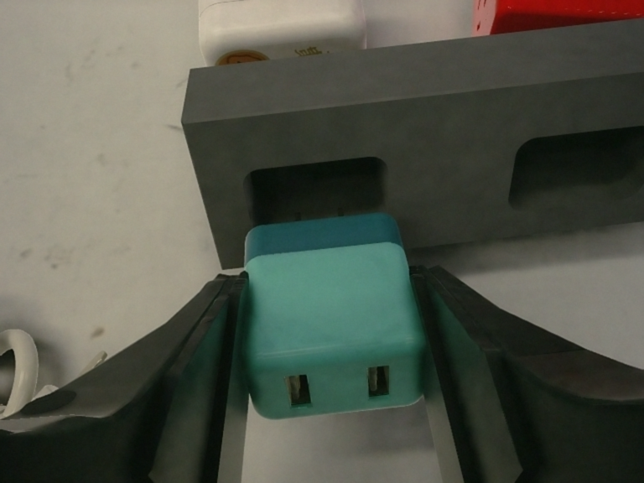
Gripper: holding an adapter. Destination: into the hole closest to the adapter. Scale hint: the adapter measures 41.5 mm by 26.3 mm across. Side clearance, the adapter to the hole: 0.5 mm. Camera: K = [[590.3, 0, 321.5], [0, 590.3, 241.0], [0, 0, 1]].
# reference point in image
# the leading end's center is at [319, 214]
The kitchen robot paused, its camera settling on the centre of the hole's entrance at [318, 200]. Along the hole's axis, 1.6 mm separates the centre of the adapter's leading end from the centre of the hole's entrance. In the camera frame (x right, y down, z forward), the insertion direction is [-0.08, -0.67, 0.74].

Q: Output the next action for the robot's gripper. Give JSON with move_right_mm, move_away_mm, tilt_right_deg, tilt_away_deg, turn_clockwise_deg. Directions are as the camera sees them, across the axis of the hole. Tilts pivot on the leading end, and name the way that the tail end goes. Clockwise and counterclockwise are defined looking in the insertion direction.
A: {"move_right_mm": 0.2, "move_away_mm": -4.2, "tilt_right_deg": 1, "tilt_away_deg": 0, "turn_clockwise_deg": 0}

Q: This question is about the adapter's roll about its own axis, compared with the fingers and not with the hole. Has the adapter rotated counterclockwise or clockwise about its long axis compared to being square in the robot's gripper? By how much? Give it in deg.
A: Counterclockwise, 1.7°
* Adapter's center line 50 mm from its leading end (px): [333, 346]
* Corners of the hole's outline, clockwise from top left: [239, 171], [388, 154], [388, 226], [254, 241]
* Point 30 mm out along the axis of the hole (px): [326, 271]
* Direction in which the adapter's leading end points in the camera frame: [-0.07, -0.67, 0.74]
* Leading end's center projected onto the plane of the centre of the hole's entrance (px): [318, 211]
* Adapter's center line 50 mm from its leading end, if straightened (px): [335, 347]
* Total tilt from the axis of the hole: 0.7°
